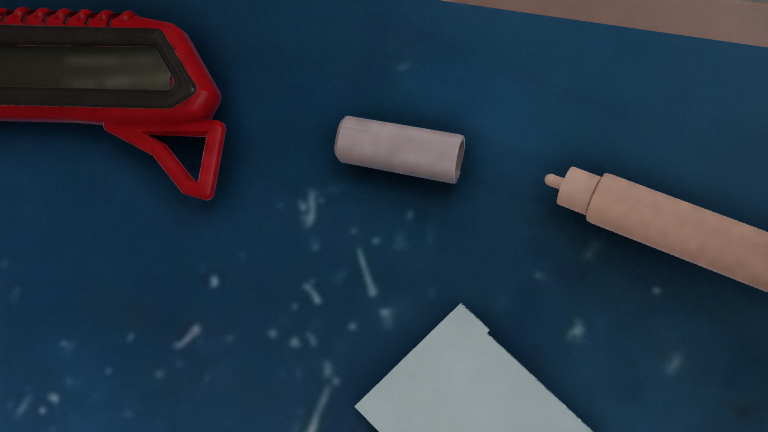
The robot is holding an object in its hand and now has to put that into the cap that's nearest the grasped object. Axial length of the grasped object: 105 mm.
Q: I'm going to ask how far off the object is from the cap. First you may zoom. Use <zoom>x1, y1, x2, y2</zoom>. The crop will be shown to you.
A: <zoom>330, 50, 670, 390</zoom>
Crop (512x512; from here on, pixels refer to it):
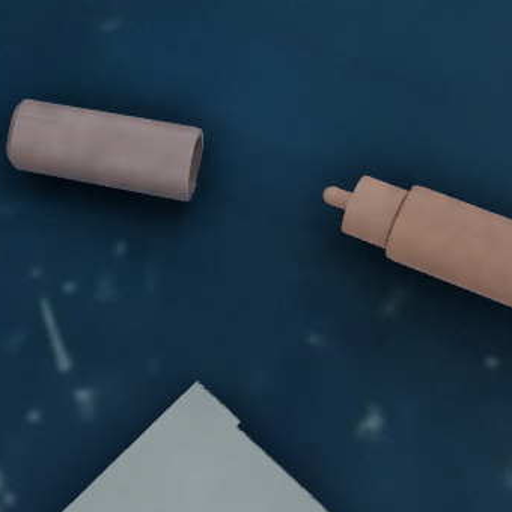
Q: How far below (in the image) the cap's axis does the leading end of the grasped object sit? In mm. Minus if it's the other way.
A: 1
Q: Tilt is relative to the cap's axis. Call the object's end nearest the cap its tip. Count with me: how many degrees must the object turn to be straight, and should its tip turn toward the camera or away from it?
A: 11 degrees, toward the camera.
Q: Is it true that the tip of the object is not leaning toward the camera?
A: Yes
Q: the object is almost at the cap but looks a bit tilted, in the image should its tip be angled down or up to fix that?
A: its tip should be angled down.
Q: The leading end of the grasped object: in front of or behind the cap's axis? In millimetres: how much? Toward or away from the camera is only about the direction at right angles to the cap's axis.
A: in front, 2 mm
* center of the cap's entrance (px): (194,165)
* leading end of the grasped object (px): (323,192)
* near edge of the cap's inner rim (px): (190,164)
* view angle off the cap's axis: 82 degrees
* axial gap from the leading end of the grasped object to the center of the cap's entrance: 20 mm
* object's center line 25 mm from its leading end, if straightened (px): (497,223)
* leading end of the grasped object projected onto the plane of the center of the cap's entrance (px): (192,168)
